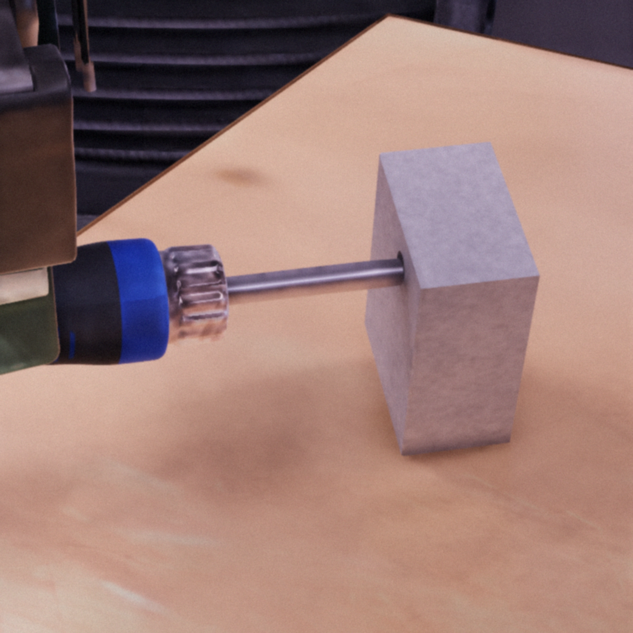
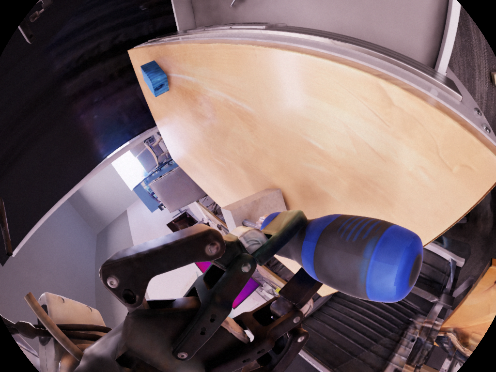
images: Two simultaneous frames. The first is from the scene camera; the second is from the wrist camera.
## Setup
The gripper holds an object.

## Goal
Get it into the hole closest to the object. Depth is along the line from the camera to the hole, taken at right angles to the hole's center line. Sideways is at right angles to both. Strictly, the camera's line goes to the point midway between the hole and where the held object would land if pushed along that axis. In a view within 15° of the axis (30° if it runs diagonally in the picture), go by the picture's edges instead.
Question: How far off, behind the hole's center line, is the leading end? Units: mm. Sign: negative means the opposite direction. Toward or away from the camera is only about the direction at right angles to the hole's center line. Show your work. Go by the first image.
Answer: The first image: leading end at (399, 271), hole at (400, 266)
The second image: leading end at (246, 222), hole at (245, 223)
Let g be the gap along the axis, d the offset away from the first image's camera, and s the offset downward in the first image
s ≈ 1.6 mm
In the first image it looks 0.6 mm out along the axis: 0.98 g + 0.2 d = 0.6
In the second image it looks -0.1 mm out along the axis: 0.47 g + 0.88 d + 0.01 s = -0.1
Solving: g = 0.7 mm, d = -0.5 mm
=> -0.5

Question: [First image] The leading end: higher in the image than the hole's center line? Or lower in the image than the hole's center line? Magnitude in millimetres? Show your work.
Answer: Leading end at (399, 271), hole at (400, 266)
Gap along the axis ≈ 0.7 mm
Pushed straight in, it lands at (401, 271)
Its miss has a component of 5.5 px toward the bottom of the picture
Scale that way ≈ 3.52 px/mm
Offset = 5.5 / 3.52 = 1.6 mm
=> 1.6 mm lower

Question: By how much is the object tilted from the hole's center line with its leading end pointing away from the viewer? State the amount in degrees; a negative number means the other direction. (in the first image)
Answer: 6
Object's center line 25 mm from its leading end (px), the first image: (314, 280)
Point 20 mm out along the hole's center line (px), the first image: (332, 273)
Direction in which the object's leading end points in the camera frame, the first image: [0.96, -0.10, 0.26]
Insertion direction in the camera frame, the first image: [0.98, -0.11, 0.16]
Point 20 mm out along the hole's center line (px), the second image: (254, 226)
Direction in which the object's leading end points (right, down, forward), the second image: [-0.36, 0.04, 0.93]
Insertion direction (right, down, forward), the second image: [-0.45, 0.01, 0.89]
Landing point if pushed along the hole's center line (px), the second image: (245, 221)

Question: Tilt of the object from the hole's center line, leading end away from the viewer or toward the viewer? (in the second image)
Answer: Away

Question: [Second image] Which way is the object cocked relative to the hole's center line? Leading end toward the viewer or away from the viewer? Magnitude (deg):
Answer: 6 degrees away
